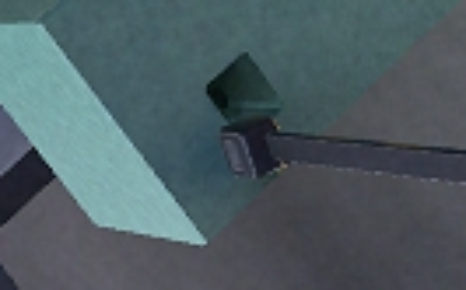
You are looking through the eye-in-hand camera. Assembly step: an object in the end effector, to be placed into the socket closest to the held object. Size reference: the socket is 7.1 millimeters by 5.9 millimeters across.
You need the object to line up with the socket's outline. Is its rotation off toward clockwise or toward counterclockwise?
It's off toward clockwise.
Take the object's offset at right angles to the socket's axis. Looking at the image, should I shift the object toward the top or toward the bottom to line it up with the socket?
Shift it toward the top of the image.
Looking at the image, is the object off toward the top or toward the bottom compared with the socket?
It's off toward the bottom of the image.
